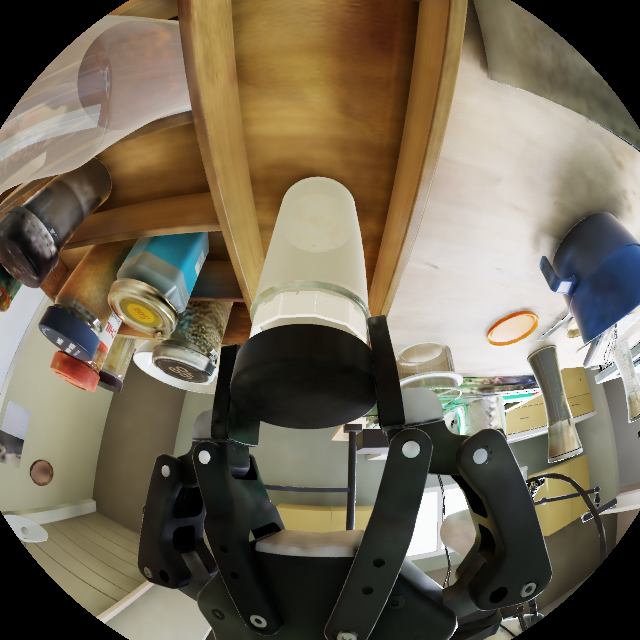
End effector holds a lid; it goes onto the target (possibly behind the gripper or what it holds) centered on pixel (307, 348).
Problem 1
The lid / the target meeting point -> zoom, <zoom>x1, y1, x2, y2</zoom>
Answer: <zoom>190, 230, 430, 470</zoom>
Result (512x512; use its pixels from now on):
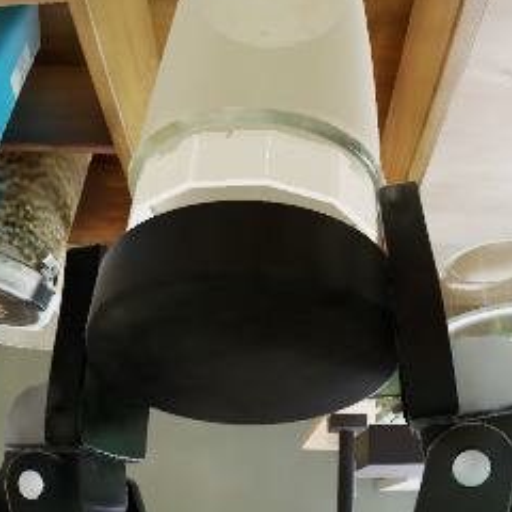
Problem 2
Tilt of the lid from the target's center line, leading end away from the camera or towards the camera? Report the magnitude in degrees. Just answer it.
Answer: away, 12°
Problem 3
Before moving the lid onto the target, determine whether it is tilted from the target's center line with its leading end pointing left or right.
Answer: left
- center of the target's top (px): [250, 252]
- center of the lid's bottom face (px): [247, 301]
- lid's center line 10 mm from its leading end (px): [244, 352]
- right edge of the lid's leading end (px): [392, 307]
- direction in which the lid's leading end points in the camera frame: [0.00, -0.70, 0.72]
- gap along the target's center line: 8.9 mm
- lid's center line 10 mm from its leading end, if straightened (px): [242, 357]
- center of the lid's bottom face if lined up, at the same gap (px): [247, 299]
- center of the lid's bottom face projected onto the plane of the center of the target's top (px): [250, 255]
